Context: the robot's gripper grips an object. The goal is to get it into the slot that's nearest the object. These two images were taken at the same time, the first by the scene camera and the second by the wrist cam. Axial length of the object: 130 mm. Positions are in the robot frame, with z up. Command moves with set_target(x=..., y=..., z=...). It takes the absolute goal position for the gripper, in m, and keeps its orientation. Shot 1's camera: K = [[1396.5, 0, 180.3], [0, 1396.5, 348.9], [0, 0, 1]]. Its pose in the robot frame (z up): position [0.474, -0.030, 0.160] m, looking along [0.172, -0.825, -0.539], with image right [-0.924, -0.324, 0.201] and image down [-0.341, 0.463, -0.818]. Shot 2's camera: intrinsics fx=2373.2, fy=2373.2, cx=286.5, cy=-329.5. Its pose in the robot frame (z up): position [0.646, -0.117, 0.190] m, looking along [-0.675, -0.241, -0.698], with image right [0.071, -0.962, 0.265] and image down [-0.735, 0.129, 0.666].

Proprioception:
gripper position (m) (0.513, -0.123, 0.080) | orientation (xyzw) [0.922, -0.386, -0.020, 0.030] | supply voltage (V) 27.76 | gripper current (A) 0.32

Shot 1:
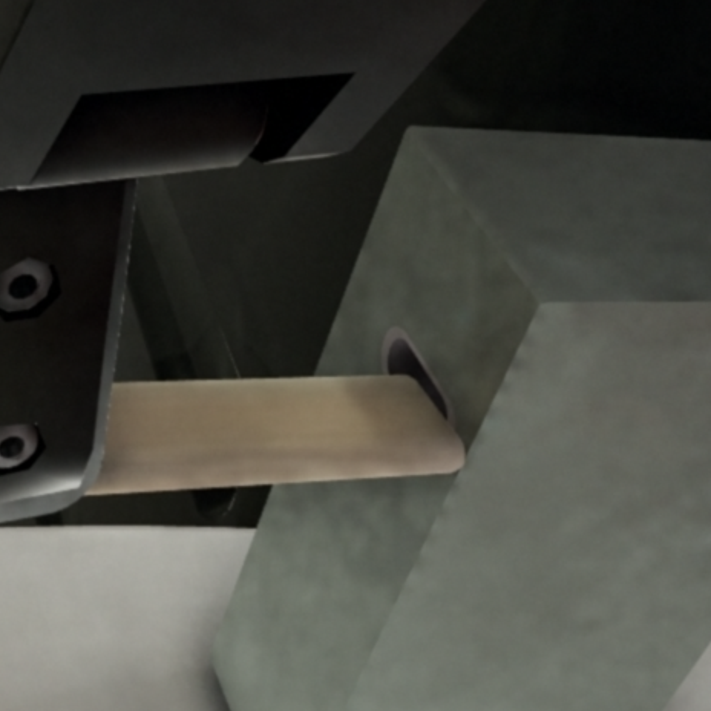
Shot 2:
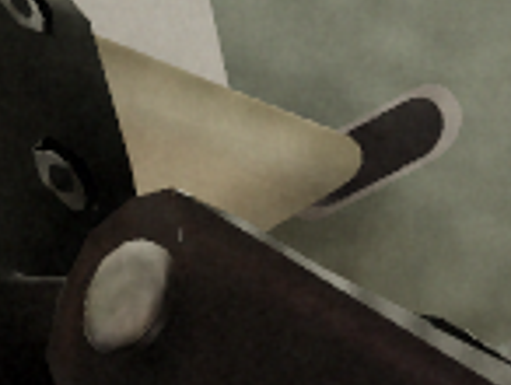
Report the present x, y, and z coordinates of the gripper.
(0.513, -0.123, 0.080)
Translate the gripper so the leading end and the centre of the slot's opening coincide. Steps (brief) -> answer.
Now at (0.513, -0.123, 0.080)
Move by (0.003, -0.006, 0.000)
x: 0.513 + 0.003 = 0.516
y: -0.123 - 0.006 = -0.129
z: 0.080 + 0.000 = 0.080
So: set_target(x=0.516, y=-0.129, z=0.080)
